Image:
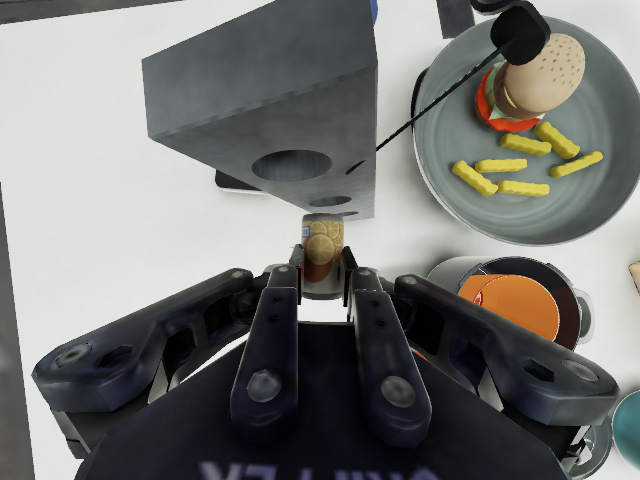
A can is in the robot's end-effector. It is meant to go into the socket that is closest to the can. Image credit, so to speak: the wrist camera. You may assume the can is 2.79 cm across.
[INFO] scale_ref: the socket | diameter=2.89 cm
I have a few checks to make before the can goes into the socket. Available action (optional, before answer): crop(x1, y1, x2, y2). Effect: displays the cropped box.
crop(250, 170, 430, 350)
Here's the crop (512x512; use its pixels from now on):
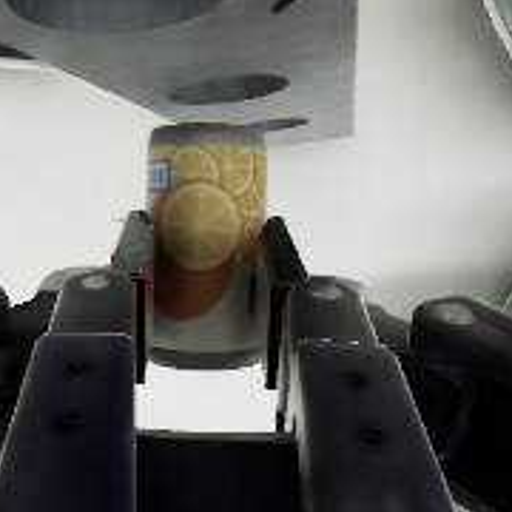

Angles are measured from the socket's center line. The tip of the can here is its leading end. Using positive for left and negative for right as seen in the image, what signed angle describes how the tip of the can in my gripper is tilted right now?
-8°

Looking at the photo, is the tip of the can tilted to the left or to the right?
To the right.

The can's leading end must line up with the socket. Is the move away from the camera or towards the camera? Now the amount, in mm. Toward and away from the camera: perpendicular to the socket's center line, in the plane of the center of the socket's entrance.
Hard to tell from this view: probably between 0.0 mm and 14.0 mm away. A closer look or another angle would help.

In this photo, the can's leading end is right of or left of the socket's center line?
Left

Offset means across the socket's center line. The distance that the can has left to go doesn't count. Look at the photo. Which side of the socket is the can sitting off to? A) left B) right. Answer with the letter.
A
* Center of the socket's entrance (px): [228, 91]
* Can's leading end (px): [207, 132]
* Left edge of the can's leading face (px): [149, 131]
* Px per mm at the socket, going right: 4.3
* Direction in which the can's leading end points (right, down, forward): [0.02, -1.00, 0.05]
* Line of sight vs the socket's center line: 78 deg
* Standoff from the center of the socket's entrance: 9.5 mm
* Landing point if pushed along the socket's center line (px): [202, 91]
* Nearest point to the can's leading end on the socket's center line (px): [232, 131]
